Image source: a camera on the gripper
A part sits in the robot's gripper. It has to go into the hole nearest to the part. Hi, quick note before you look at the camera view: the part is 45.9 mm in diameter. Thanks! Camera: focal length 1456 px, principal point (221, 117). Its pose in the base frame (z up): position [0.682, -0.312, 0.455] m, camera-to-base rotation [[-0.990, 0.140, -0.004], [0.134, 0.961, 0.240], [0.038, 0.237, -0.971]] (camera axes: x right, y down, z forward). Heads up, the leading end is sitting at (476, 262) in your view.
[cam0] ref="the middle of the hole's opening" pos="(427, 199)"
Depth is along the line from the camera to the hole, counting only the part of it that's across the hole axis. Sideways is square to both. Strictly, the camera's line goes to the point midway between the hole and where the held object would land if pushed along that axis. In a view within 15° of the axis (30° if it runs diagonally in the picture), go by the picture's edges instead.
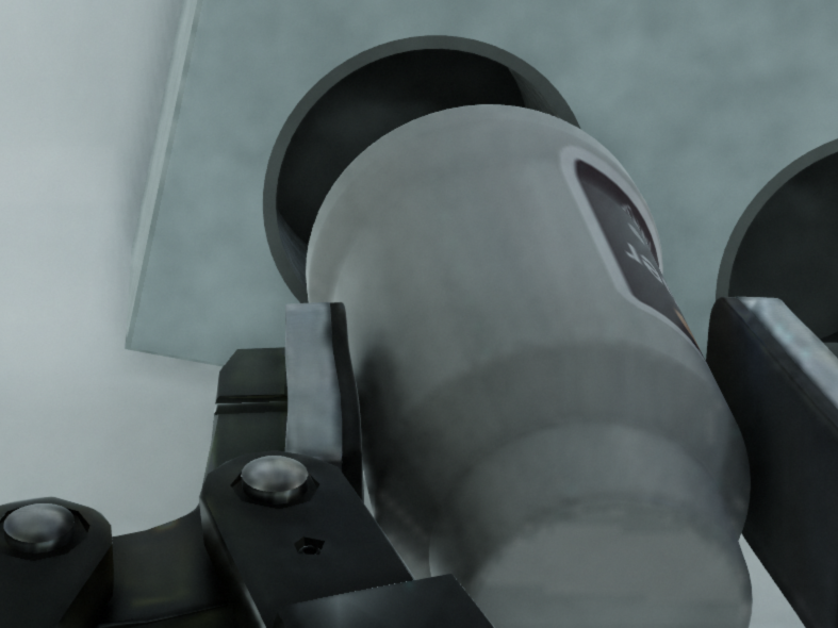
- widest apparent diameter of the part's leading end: 345 px
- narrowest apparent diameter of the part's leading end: 304 px
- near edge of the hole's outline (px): (350, 72)
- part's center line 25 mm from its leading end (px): (507, 358)
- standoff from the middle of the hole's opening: 30.0 mm
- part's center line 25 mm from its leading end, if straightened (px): (520, 334)
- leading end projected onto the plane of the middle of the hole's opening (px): (435, 197)

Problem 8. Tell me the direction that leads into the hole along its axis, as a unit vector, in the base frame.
[0.00, 0.00, -1.00]

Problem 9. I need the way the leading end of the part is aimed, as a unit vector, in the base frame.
[-0.07, -0.12, -0.99]

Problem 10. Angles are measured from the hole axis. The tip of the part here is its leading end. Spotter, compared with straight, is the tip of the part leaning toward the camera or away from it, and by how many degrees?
Toward the camera, 4°

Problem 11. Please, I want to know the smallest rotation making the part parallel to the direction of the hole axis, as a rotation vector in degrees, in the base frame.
[7, -4, 0]

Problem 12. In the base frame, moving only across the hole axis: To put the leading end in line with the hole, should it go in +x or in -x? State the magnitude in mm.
+x, 1.2 mm

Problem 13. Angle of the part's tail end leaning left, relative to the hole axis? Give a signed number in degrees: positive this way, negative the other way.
+6

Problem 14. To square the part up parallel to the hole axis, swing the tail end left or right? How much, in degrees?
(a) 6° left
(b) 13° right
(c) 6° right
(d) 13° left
c
